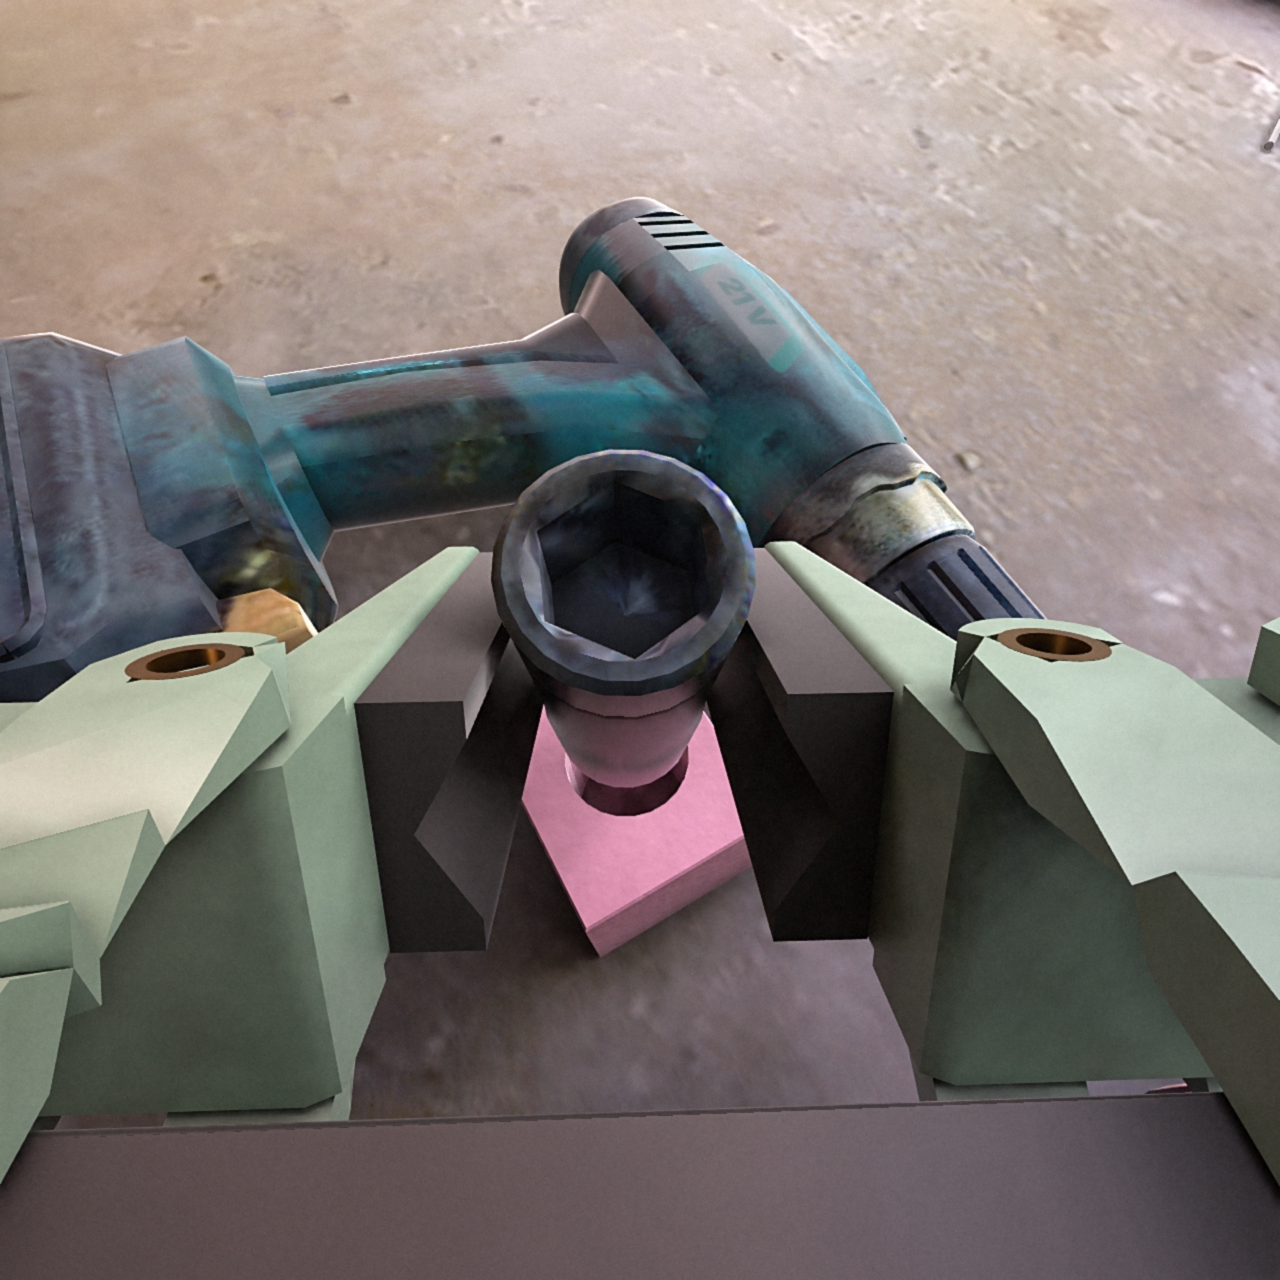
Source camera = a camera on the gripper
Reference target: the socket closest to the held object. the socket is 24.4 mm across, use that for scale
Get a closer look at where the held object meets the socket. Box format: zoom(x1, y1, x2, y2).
zoom(180, 260, 880, 960)
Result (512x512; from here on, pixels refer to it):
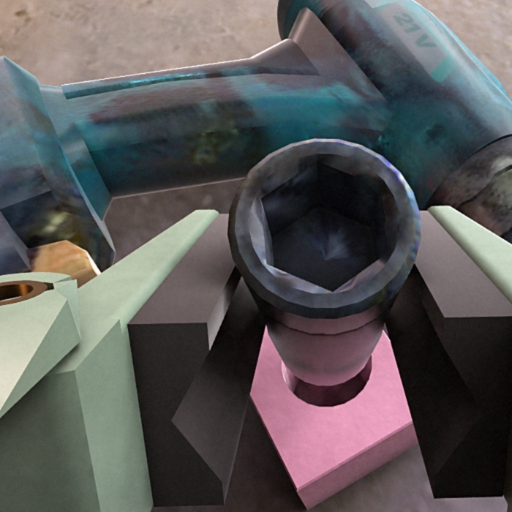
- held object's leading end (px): (325, 337)
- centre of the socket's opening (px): (326, 362)
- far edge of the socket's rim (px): (321, 321)
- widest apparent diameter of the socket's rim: 91 px
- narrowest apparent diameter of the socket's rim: 86 px
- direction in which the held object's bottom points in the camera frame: [-0.02, 0.28, 0.96]
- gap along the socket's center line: 17 mm
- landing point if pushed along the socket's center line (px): (328, 362)

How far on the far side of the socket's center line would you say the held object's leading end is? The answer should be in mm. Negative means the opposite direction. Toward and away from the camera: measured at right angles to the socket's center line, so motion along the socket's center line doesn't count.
0

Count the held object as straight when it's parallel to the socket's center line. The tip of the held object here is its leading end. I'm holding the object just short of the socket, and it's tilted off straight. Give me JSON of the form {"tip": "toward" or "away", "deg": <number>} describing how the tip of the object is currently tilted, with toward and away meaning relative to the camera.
{"tip": "away", "deg": 13}

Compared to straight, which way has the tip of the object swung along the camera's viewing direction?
Away from the camera

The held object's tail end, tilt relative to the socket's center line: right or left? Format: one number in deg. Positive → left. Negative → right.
-1

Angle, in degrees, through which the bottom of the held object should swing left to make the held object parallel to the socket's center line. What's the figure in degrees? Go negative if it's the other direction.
-1

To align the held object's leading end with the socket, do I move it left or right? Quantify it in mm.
0 mm
